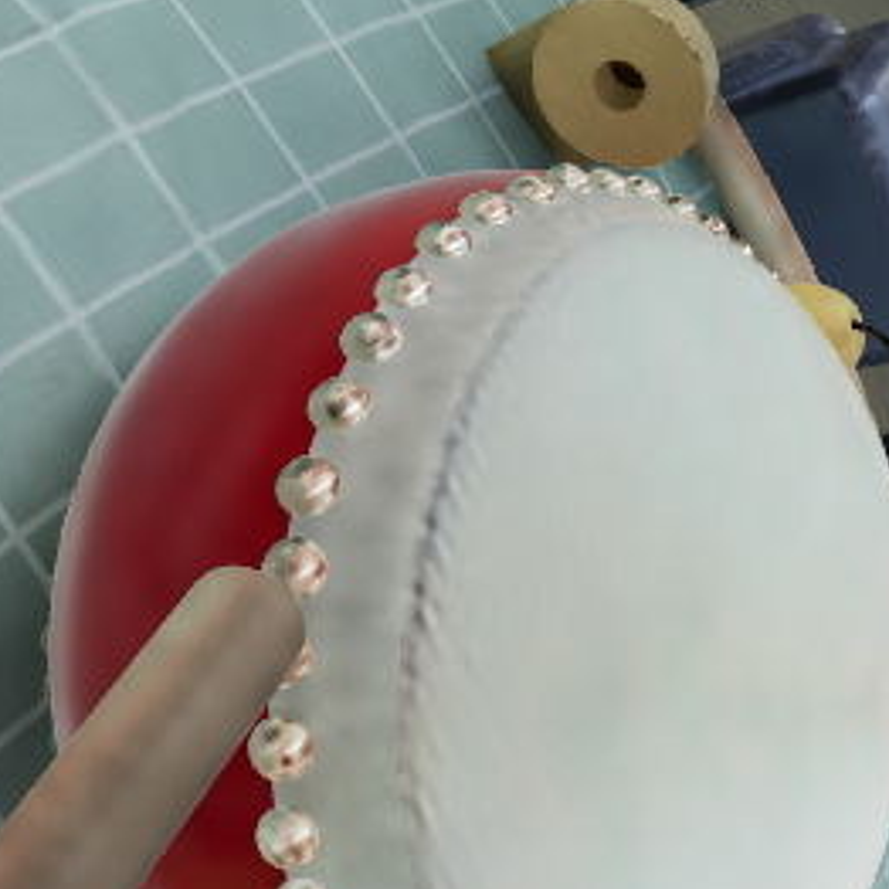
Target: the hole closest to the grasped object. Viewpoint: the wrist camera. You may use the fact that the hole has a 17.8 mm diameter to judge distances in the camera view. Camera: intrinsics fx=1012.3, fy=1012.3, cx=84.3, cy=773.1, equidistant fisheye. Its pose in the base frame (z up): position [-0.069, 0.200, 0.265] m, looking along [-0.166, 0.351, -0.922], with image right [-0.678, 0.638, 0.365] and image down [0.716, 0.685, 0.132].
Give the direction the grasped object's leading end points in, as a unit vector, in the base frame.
[-0.98, -0.01, -0.22]

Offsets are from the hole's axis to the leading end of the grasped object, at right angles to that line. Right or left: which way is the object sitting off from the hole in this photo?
right

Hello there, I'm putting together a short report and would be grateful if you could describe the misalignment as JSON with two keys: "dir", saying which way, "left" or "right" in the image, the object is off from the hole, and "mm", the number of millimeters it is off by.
{"dir": "right", "mm": 3.1}

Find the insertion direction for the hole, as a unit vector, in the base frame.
[-0.96, 0.00, -0.27]

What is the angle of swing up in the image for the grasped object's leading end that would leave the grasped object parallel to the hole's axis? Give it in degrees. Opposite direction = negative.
-3

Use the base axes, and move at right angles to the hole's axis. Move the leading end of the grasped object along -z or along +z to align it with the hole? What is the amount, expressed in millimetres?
-z, 4.5 mm

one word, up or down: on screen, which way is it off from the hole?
up

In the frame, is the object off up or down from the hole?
up

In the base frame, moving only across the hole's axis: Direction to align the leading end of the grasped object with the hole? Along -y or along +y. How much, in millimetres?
-y, 0.2 mm
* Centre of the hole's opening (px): (618, 85)
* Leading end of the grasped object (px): (263, 599)
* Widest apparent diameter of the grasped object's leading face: 106 px
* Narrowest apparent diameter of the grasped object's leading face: 60 px
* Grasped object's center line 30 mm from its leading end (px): (127, 781)
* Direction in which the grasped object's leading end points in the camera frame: [0.57, -0.74, 0.36]
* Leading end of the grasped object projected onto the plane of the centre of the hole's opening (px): (630, 80)
